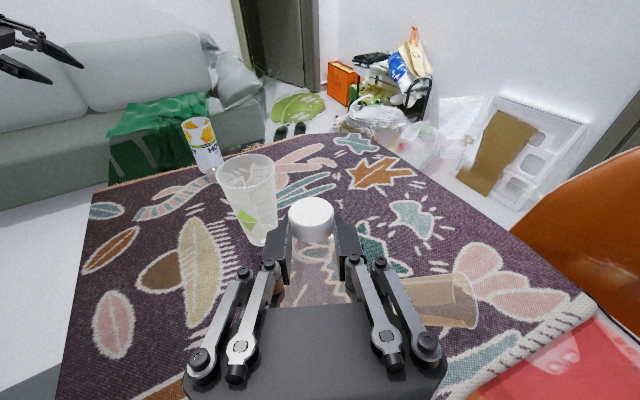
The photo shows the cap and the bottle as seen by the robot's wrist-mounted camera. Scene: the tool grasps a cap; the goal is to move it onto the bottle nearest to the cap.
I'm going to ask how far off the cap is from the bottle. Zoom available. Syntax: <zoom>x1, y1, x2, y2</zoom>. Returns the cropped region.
<zoom>270, 190, 370, 290</zoom>
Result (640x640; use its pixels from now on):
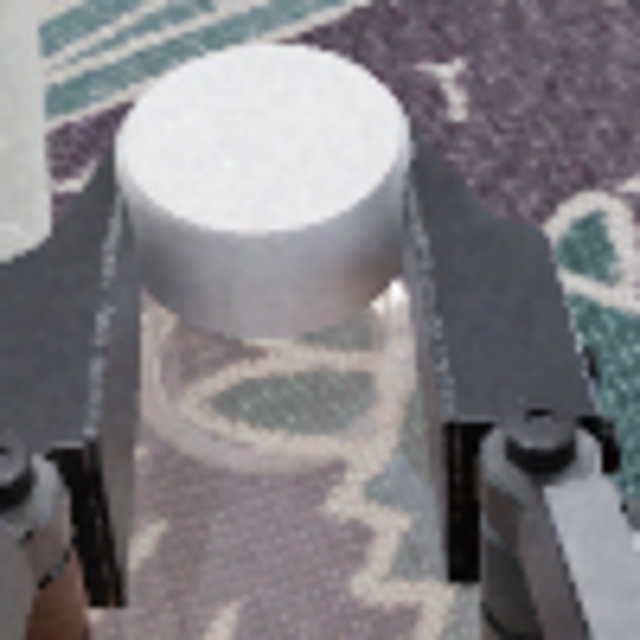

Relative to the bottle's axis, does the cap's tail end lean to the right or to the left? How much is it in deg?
0°
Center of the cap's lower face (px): [270, 231]
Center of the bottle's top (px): [273, 334]
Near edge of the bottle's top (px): [282, 462]
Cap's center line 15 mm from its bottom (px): [262, 135]
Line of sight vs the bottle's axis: 38°
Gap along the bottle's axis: 19.5 mm
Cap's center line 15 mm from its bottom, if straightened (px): [263, 139]
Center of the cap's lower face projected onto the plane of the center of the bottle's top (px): [277, 336]
